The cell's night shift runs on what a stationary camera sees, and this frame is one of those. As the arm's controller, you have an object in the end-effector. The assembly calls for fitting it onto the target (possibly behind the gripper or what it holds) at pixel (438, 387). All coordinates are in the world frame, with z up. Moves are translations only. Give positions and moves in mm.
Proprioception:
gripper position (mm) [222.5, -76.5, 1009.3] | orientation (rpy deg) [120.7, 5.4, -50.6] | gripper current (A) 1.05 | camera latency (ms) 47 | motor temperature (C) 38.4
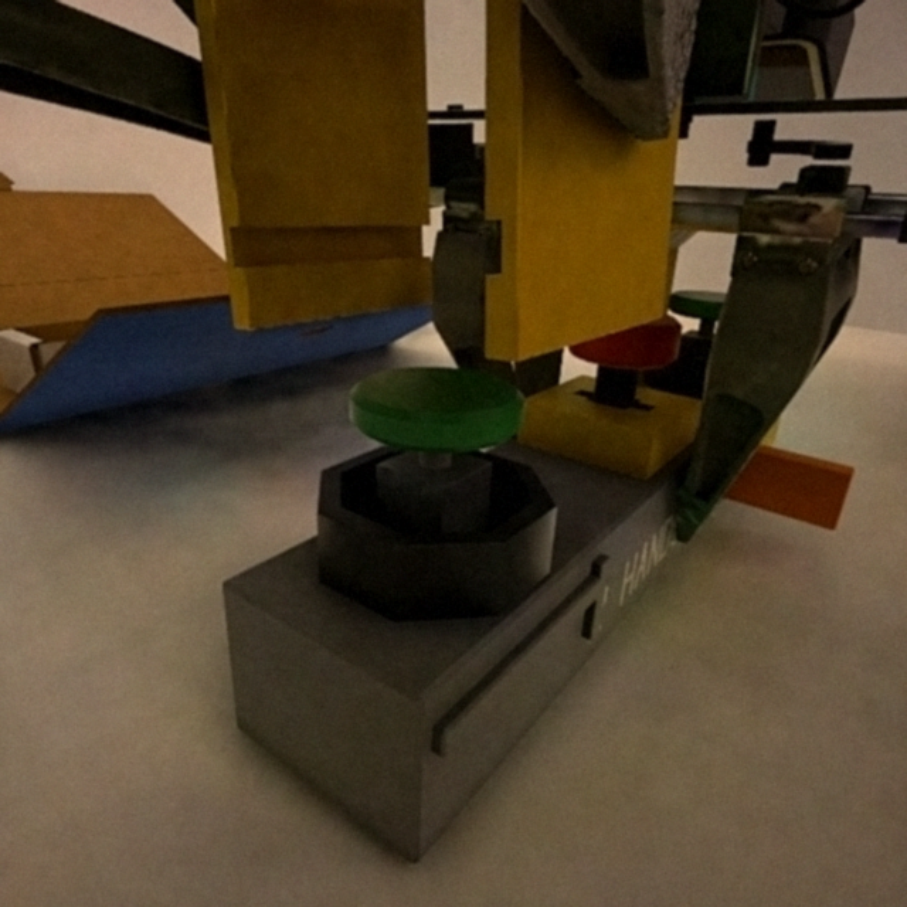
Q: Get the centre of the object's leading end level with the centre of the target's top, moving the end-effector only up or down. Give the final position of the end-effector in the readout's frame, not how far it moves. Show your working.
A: Now at [222.5, -76.5, 1009.3]
Move by [0.0, 0.0, -11.3]
x: 222.5 + 0.0 = 222.5
y: -76.5 + 0.0 = -76.5
z: 1009.3 - 11.3 = 998.0
=> [222.5, -76.5, 998.0]
